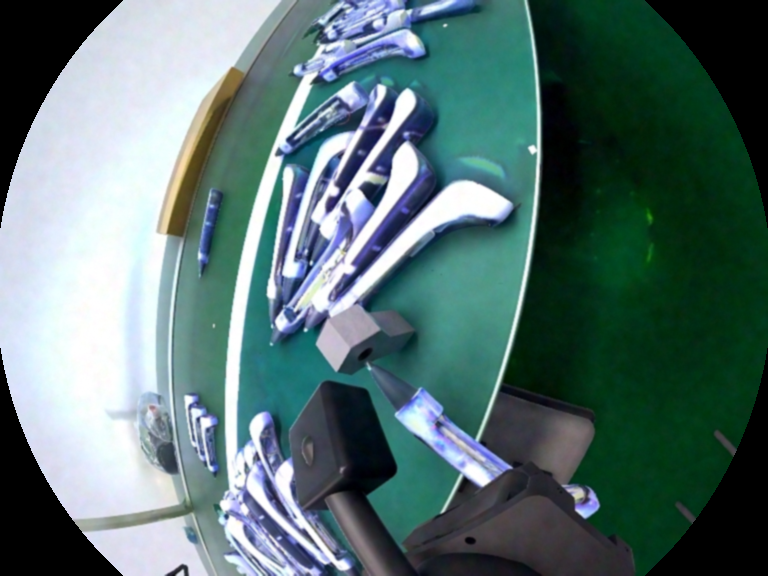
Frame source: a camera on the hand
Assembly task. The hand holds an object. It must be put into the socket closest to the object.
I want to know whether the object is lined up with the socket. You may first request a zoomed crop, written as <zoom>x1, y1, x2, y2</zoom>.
<zoom>320, 310, 420, 410</zoom>
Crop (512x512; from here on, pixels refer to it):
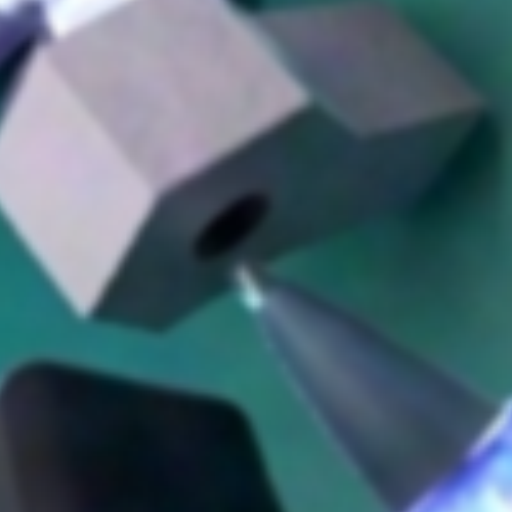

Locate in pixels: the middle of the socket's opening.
[231, 227]

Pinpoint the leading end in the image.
[234, 264]

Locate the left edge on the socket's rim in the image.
[192, 258]

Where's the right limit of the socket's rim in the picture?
[269, 195]

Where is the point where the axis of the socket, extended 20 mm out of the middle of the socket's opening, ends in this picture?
[343, 356]

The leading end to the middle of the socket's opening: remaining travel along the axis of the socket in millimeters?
3.6 mm

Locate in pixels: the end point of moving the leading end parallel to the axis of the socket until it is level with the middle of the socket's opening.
[215, 241]

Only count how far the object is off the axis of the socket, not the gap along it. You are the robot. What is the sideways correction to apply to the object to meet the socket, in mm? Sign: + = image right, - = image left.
+2.4 mm

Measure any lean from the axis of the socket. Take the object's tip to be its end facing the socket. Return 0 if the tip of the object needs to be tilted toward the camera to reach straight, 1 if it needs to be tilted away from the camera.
1

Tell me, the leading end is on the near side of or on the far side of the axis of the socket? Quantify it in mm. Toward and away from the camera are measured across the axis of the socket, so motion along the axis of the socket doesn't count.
0.4 mm to the far side

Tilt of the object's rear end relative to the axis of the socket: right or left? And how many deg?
7.0° right

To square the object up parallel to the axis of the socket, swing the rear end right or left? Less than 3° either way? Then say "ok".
left
